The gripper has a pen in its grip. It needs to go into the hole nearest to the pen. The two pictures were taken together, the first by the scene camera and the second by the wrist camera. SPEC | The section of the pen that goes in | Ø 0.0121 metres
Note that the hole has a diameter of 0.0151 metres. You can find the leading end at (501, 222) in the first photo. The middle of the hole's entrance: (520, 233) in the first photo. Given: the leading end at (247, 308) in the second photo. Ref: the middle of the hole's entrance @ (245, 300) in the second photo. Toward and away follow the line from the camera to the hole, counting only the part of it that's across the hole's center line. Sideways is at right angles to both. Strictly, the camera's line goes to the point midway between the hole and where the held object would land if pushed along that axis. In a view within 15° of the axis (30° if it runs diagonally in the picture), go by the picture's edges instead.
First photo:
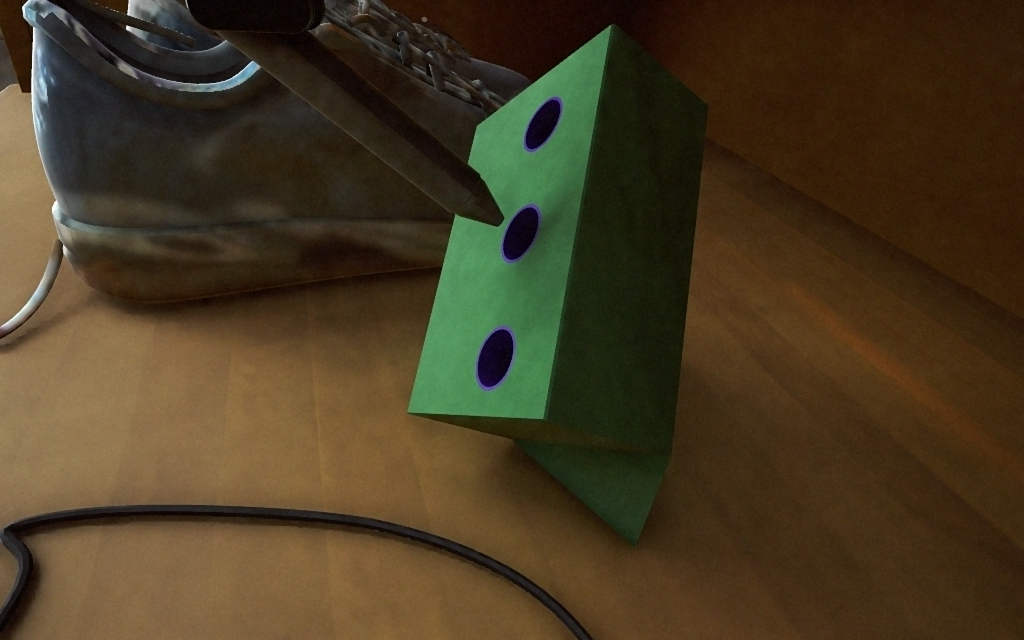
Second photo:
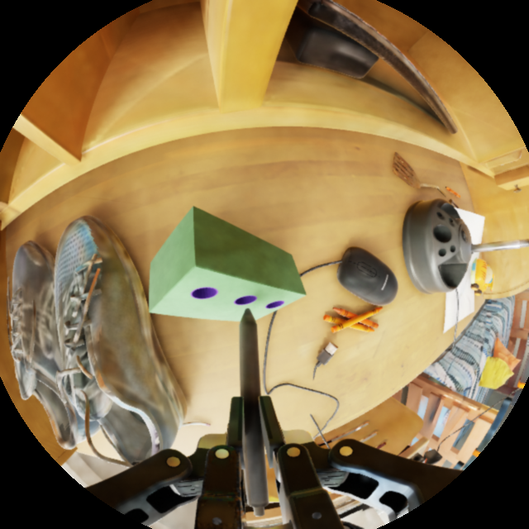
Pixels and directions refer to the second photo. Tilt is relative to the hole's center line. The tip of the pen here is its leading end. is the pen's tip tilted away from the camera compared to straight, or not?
yes

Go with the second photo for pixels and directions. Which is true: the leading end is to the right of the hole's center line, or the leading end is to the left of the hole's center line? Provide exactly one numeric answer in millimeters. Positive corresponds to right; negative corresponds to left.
0

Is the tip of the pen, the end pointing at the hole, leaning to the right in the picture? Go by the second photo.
Yes

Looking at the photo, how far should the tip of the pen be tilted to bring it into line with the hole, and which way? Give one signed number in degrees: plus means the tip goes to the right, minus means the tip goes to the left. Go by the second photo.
-10°
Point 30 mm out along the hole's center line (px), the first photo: (421, 183)
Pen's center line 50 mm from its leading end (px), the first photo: (332, 87)
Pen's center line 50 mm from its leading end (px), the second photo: (250, 381)
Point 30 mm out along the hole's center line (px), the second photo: (255, 341)
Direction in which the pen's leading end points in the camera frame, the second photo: [-0.06, -0.77, 0.63]
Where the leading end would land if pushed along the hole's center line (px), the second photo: (245, 300)
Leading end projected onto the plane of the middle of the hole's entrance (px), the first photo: (521, 232)
